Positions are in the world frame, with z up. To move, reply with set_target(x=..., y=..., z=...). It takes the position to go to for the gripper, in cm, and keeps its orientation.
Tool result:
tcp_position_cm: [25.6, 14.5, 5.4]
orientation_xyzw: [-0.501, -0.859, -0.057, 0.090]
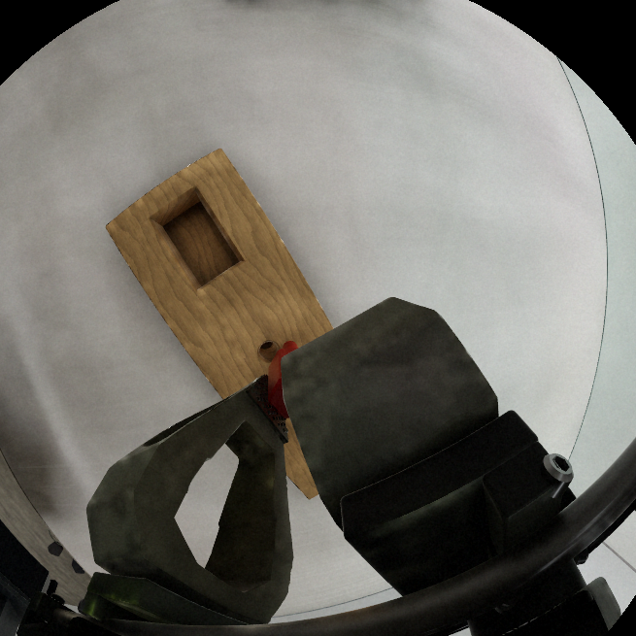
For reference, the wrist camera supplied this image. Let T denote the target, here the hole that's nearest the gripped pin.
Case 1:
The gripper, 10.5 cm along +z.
set_target(x=25.6, y=14.5, z=15.9)
